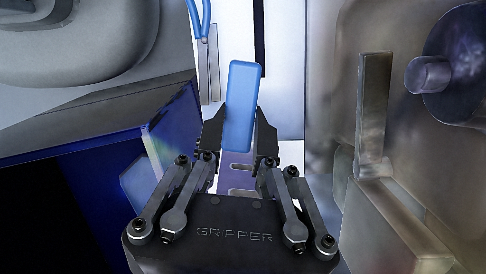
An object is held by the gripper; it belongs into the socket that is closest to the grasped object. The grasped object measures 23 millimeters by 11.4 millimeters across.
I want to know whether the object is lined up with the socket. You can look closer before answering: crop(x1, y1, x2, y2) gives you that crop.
crop(120, 20, 310, 210)
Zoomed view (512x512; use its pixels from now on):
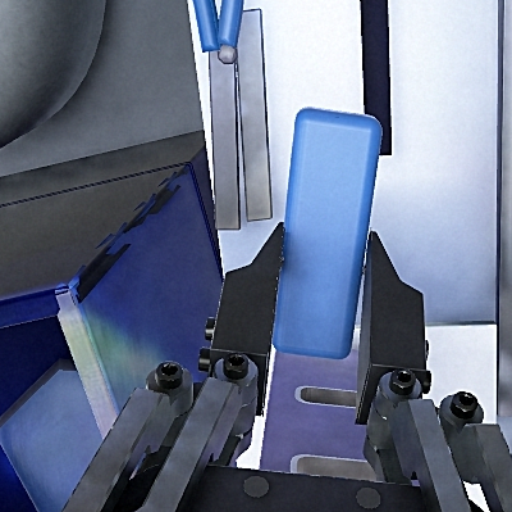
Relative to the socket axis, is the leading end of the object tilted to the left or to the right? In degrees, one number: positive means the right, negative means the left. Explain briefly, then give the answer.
Leading end at (310, 353)
50 mm back along its center line: (332, 180)
If it were straight, that would be at (331, 180)
The difference has a component of 1.0 px to the right
At about 3.76 px/mm, that's 1.0 / 3.76 = 0.3 mm
Its tail end leans asin(0.3 / 50) = 0° that way
Answer: 0
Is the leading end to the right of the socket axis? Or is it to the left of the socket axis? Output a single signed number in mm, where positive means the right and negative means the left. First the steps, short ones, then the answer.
Leading end at (310, 353), socket at (337, 469)
Gap along the axis ≈ 31.6 mm
Pushed straight in, it lands at (299, 449)
Its miss has a component of 40.2 px to the left
Scale that way ≈ 3.37 px/mm
Offset = 40.2 / 3.37 = 11.9 mm
Answer: -11.9
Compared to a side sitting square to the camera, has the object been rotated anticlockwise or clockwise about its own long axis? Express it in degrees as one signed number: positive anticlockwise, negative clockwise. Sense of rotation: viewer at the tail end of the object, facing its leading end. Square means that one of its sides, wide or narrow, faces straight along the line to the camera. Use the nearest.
3
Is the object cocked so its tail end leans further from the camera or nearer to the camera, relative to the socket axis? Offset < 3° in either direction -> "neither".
neither
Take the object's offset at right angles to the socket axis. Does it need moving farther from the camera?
No.
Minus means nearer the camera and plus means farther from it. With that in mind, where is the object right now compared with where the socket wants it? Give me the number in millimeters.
+8.6 mm
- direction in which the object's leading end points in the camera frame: [-0.13, 0.94, 0.33]
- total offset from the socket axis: 14.7 mm
